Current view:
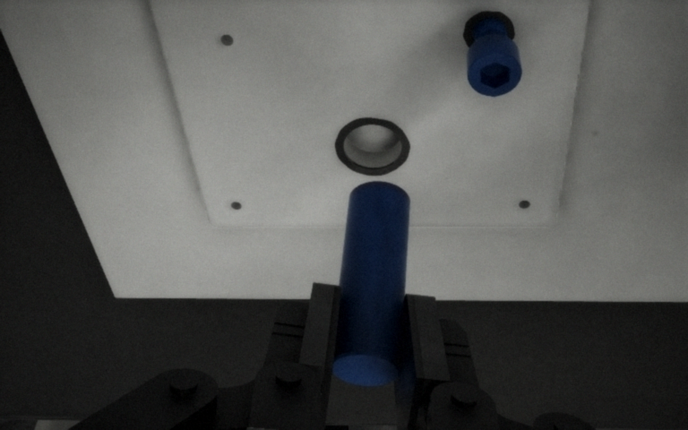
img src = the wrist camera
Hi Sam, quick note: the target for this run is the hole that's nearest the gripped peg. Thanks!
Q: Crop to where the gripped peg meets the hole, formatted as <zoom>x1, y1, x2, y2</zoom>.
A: <zoom>180, 0, 570, 390</zoom>
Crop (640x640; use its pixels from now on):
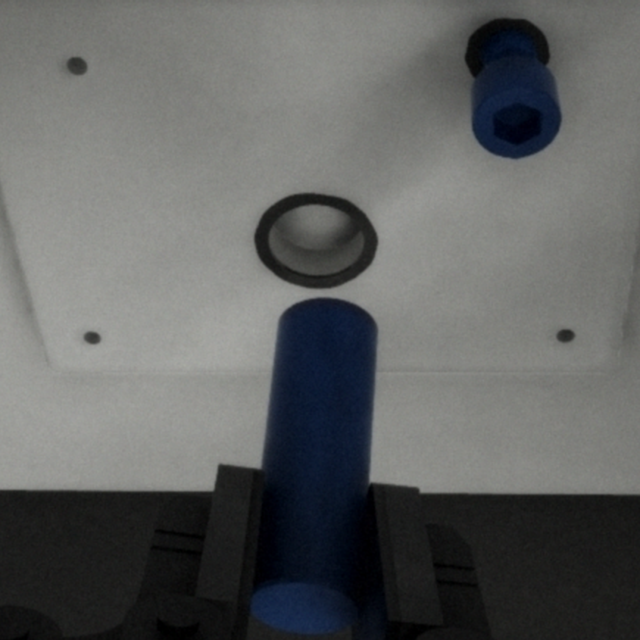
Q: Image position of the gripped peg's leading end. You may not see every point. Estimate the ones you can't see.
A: (327,328)
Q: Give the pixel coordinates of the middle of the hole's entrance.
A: (316,242)
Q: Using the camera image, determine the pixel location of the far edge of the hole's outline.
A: (314,278)
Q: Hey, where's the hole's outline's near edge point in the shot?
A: (318,204)
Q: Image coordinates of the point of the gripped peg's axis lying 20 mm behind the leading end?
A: (318,430)
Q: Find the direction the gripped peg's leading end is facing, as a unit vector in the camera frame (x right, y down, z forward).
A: [0.09, -0.79, 0.61]
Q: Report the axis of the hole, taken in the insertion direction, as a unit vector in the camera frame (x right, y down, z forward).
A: [0.07, -0.70, 0.71]
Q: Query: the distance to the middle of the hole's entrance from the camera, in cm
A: 23.7 cm
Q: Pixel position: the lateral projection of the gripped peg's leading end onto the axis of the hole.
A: (308,351)
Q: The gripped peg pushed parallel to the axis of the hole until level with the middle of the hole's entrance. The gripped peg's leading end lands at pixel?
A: (334,218)
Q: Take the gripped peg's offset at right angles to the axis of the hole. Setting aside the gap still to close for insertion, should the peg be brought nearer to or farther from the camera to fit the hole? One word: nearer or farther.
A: farther
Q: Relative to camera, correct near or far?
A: Far
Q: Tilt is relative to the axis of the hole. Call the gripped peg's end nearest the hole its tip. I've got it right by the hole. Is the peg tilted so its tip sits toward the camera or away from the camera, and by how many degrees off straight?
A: Tip toward the camera, 7°
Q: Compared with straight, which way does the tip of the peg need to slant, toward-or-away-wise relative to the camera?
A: Away from the camera
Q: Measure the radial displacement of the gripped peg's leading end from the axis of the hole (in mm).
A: 6 mm
